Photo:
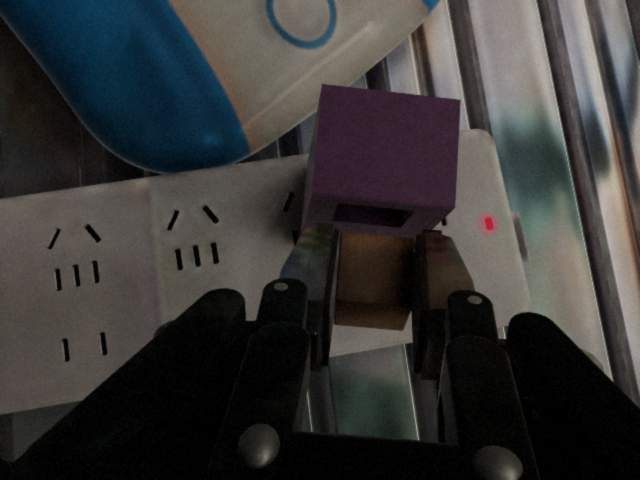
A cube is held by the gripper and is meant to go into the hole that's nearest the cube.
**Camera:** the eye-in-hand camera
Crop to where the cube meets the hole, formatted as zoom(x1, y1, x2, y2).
zoom(290, 140, 500, 350)
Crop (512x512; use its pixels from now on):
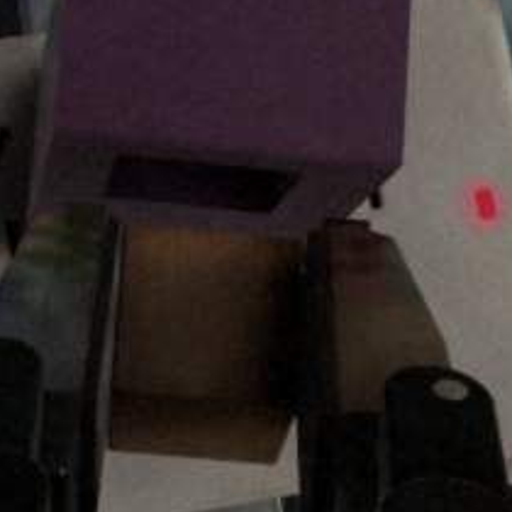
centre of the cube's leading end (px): [207, 267]
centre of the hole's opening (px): [197, 185]
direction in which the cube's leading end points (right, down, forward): [0.09, -0.90, 0.43]
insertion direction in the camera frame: [0.09, -0.97, 0.21]
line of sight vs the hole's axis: 76 deg
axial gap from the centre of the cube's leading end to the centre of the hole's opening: 1.04 cm
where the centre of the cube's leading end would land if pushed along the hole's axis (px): [214, 178]

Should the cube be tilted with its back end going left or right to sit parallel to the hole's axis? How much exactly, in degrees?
left, 1 deg

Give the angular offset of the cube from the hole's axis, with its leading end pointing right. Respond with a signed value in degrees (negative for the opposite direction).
-1

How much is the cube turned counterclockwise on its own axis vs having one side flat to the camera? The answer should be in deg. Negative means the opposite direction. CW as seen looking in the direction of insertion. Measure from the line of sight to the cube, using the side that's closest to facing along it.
-3

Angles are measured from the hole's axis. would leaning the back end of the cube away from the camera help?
yes

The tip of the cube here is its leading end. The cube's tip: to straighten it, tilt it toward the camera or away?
Toward, by 13°.

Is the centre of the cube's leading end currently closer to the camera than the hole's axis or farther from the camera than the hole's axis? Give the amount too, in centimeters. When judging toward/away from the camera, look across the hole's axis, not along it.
closer, 0.36 cm

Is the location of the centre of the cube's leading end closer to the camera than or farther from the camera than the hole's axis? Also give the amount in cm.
closer, 0.36 cm
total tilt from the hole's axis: 13 deg
